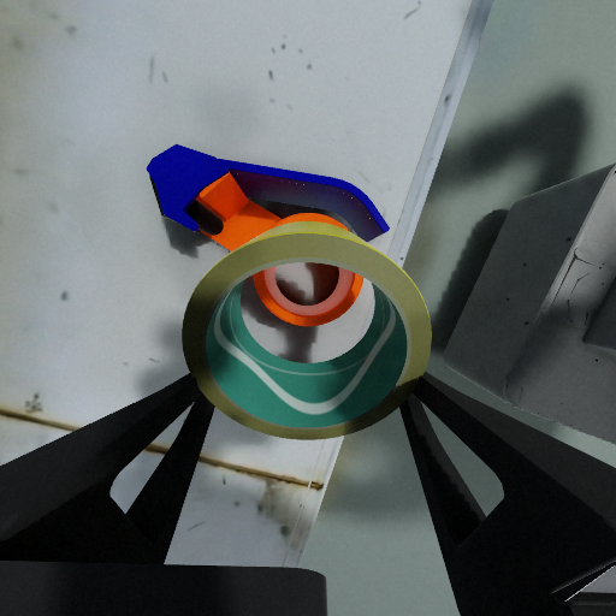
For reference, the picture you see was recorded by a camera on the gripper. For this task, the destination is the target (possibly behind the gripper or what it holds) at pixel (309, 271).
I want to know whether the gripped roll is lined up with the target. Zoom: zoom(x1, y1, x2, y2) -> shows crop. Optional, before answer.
zoom(130, 200, 430, 500)
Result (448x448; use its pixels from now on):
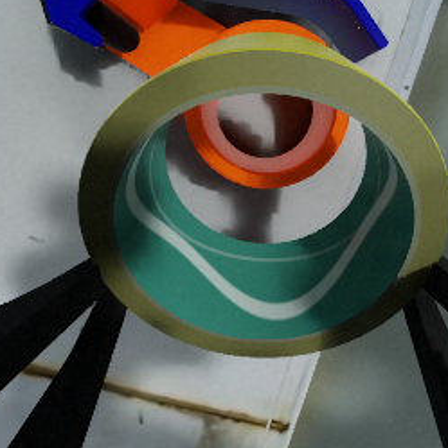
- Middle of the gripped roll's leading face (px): (265, 163)
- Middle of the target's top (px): (267, 106)
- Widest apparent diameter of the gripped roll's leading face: 250 px
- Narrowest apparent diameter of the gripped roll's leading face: 227 px
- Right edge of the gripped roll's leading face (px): (389, 165)
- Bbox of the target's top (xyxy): [183, 20, 350, 188]
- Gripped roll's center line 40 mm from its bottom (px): (264, 227)
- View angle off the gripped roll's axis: 25°
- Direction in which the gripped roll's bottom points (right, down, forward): [0.01, -0.42, 0.91]
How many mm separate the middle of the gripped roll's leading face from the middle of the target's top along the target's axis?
Hard to tell when looking along the axis: probably 20 to 36 mm. A look from the side would settle it.
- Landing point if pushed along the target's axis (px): (264, 157)
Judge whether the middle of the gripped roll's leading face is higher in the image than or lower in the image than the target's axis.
Lower
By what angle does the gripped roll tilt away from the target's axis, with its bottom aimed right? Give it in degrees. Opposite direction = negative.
2
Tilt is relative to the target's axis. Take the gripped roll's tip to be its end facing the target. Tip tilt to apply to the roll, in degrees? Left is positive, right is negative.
+2°
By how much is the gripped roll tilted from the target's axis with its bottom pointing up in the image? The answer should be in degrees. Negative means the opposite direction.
18
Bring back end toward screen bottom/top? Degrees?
Toward screen top, 18°
